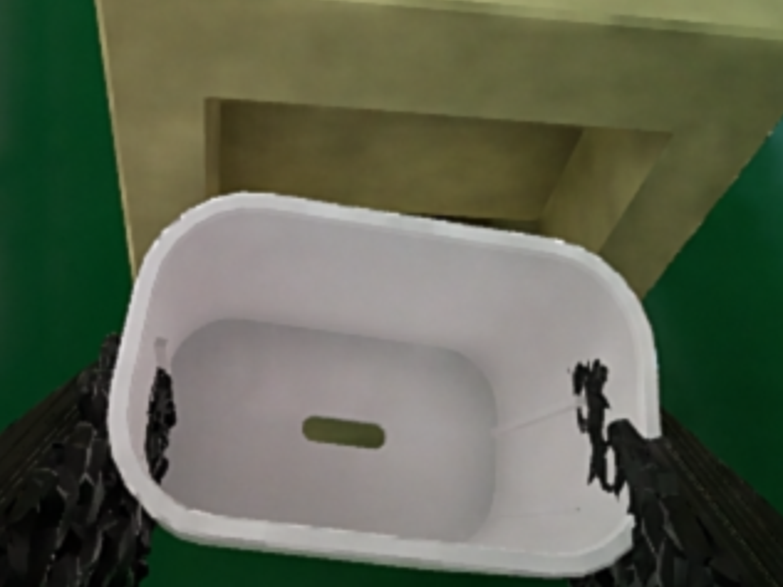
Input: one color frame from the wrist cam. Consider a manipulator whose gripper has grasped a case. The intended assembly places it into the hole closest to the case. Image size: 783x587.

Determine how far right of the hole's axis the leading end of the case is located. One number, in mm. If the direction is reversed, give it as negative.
-4.3
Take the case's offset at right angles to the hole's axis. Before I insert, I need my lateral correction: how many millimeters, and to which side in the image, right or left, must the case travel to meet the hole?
4.3 mm, right
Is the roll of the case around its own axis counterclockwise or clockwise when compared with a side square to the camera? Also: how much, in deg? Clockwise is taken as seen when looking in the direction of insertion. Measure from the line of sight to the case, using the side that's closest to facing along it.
Clockwise, 9 deg
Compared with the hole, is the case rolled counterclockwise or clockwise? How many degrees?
Clockwise, 3 deg
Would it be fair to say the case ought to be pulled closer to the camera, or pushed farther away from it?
pushed
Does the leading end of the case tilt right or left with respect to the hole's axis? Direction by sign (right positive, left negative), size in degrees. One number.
7
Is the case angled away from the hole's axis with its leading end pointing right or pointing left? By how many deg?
Right, 7 deg
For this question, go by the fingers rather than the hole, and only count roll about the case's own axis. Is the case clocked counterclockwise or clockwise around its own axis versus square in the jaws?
Clockwise
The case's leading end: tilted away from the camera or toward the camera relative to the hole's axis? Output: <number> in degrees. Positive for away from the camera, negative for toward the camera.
-11
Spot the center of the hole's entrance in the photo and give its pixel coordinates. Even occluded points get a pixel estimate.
(410, 230)
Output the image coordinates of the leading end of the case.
(372, 277)
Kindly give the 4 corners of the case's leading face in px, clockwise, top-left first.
(211, 183), (607, 246), (478, 339), (203, 300)
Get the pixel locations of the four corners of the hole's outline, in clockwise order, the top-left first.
(204, 96), (674, 132), (552, 323), (205, 306)
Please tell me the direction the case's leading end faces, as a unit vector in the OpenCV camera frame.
[0.10, -0.87, 0.49]
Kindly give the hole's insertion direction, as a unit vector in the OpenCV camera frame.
[-0.02, -0.75, 0.66]
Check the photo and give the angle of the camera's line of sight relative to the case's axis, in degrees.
74 deg
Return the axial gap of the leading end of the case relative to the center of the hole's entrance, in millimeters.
7.0 mm
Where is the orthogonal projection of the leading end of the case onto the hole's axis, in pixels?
(412, 286)
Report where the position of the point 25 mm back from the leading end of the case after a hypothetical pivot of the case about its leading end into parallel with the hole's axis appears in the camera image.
(374, 530)
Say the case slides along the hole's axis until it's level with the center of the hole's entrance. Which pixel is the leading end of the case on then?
(372, 221)
